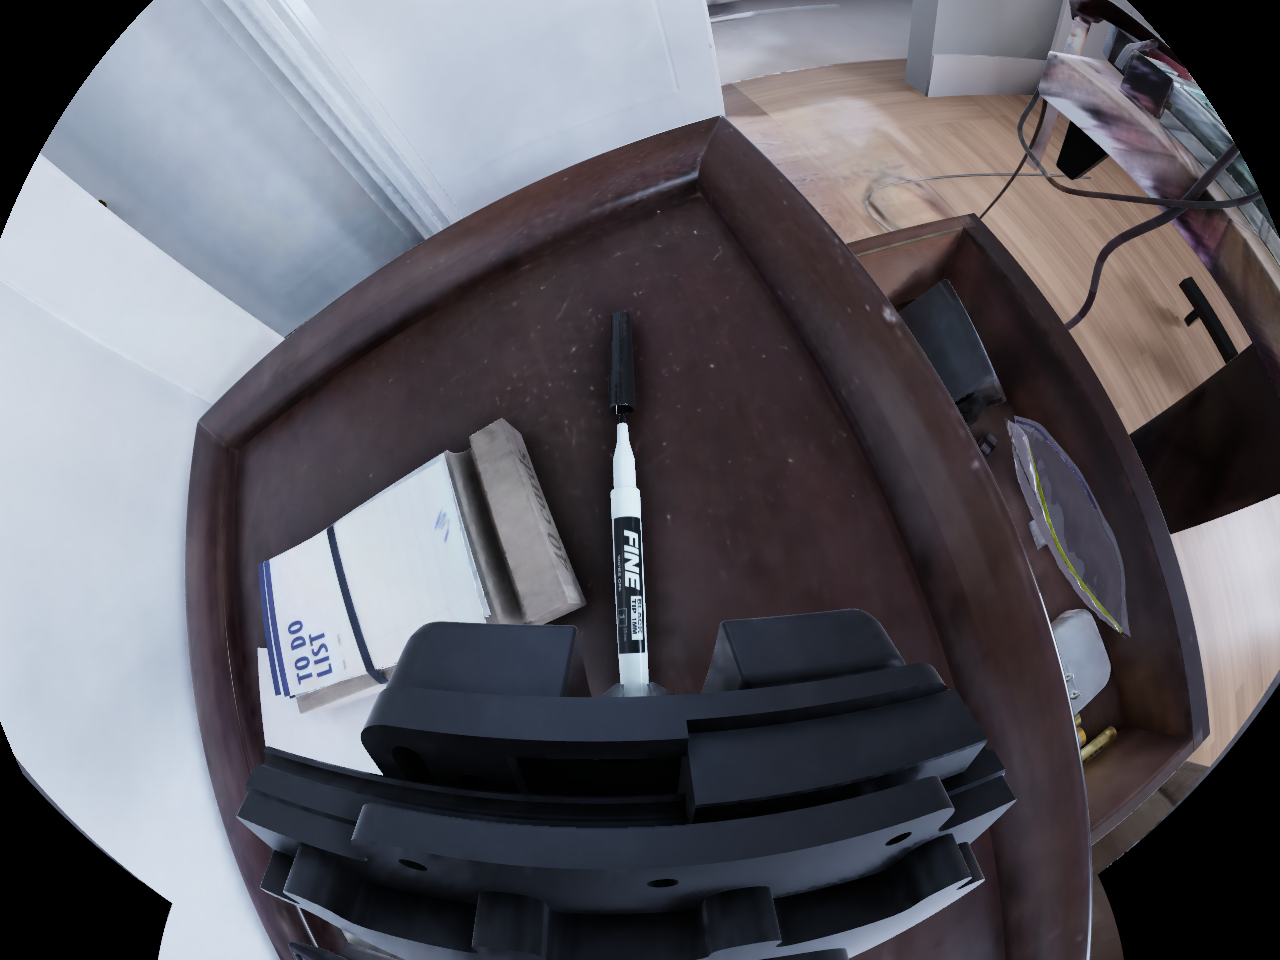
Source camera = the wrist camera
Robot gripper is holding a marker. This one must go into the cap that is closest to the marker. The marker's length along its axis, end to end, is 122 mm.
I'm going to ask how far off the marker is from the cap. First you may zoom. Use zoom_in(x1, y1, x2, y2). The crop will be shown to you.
zoom_in(580, 400, 680, 500)
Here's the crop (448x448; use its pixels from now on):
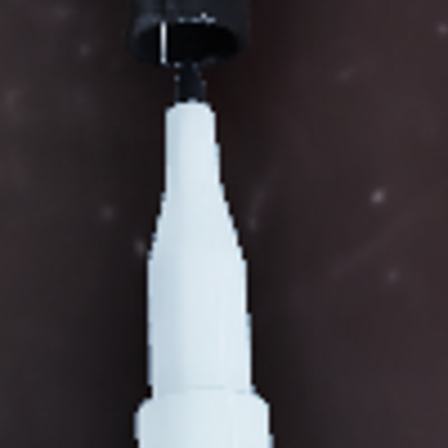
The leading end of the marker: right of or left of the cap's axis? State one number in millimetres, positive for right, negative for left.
0.1
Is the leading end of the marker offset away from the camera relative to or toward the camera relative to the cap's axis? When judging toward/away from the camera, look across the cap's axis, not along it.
Away
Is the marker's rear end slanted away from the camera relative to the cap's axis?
No
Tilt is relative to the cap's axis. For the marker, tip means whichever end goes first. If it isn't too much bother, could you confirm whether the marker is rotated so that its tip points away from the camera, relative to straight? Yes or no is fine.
Yes
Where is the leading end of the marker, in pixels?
(187, 59)
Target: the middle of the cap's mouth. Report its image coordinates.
(186, 45)
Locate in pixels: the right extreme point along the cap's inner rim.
(237, 44)
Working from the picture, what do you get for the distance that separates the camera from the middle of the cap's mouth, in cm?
18.9 cm
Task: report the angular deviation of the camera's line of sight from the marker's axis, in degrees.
61 degrees
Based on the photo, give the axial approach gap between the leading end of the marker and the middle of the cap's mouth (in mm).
0.6 mm
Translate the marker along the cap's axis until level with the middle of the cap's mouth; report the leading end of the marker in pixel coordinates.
(187, 54)
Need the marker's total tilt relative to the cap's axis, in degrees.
4 degrees
